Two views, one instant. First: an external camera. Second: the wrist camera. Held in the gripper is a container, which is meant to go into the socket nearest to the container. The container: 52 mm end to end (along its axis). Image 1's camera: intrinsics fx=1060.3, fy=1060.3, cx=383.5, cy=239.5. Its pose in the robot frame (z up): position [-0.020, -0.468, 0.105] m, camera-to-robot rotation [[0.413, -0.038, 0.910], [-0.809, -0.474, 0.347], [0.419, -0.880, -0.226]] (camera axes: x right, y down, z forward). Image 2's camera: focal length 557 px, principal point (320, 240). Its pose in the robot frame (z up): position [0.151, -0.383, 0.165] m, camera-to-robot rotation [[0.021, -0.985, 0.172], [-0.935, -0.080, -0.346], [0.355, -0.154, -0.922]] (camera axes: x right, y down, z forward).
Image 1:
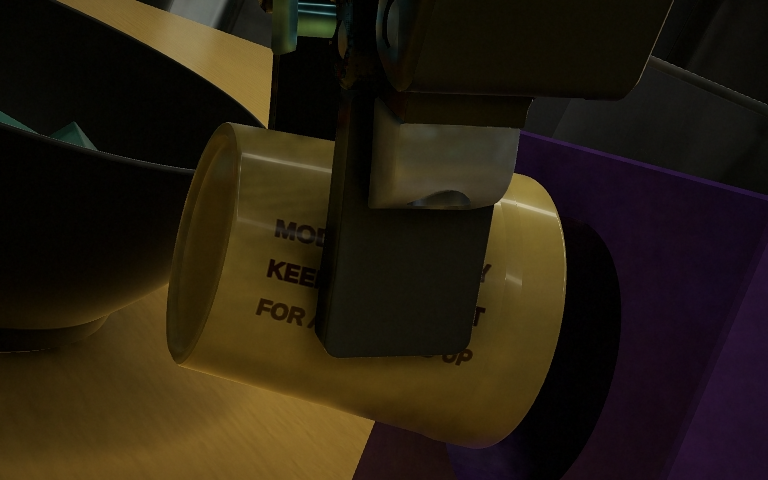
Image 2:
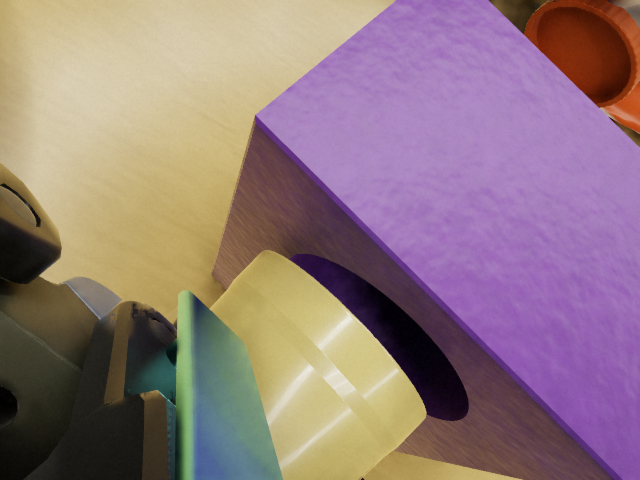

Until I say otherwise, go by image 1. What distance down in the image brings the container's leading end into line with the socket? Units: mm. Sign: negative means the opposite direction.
6.2
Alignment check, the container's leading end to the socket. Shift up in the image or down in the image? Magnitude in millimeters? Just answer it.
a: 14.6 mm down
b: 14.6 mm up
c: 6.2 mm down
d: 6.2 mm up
c
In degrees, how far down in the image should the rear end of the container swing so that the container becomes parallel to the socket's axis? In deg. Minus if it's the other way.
-6
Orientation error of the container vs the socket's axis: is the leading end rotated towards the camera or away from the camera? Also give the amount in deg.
towards, 3 degrees
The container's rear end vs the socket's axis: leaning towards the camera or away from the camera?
away
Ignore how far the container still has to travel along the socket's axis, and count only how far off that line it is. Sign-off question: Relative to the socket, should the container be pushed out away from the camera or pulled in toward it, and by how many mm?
In toward the camera, 5.3 mm
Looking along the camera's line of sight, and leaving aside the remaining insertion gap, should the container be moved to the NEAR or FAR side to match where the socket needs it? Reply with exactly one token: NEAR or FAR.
NEAR
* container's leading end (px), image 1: (492, 309)
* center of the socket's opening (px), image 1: (523, 358)
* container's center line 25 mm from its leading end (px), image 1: (358, 283)
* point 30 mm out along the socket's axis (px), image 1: (369, 309)
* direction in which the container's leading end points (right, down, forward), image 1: [0.91, 0.20, 0.37]
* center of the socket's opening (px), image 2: (369, 339)
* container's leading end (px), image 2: (339, 334)
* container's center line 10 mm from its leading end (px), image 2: (303, 370)
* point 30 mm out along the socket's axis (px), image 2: (271, 452)
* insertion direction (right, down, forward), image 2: [0.66, -0.65, 0.36]
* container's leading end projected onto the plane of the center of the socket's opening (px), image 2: (356, 315)
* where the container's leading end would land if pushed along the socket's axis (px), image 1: (517, 318)
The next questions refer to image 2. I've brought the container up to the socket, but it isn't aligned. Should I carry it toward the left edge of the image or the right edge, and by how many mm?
The right edge, 5.3 mm
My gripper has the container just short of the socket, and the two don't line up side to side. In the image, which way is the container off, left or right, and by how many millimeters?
Left, 5.3 mm
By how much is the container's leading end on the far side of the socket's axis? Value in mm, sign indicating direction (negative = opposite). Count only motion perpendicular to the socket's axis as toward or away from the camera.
-6.3
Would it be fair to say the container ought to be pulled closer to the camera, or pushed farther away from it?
pushed
